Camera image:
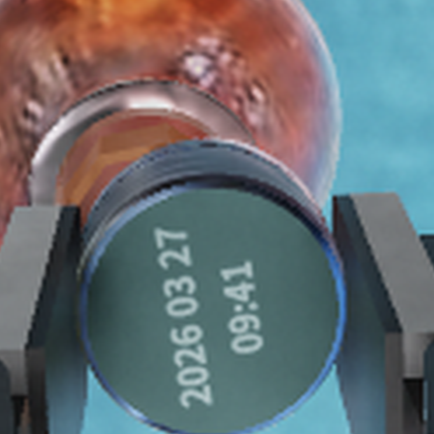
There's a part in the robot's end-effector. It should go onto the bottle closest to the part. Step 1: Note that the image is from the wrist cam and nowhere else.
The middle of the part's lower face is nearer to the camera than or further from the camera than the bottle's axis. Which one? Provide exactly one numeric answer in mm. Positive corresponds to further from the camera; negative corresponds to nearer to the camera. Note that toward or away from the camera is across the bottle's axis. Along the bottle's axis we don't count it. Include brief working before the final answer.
Leading end at [205, 262], bottle at [151, 230]
Gap along the axis ≈ 20.7 mm
Pushed straight on, it lands at [197, 206]
Its miss has a component of 20.0 px nearer to the camera
Scale that way ≈ 7.61 px/mm
Offset = 20.0 / 7.61 = 2.6 mm
Answer: -2.6
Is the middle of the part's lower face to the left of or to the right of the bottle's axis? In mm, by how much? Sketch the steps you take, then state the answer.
Leading end at [205, 262], bottle at [151, 230]
Gap along the axis ≈ 20.7 mm
Pushed straight on, it lands at [197, 206]
Its miss has a component of 48.5 px to the right
Scale that way ≈ 7.88 px/mm
Offset = 48.5 / 7.88 = 6.2 mm
Answer: 6.2 mm right
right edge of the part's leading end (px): [331, 250]
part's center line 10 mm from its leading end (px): [210, 293]
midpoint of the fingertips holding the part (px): [211, 309]
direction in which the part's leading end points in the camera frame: [-0.04, -0.10, 0.99]
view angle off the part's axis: 19 degrees
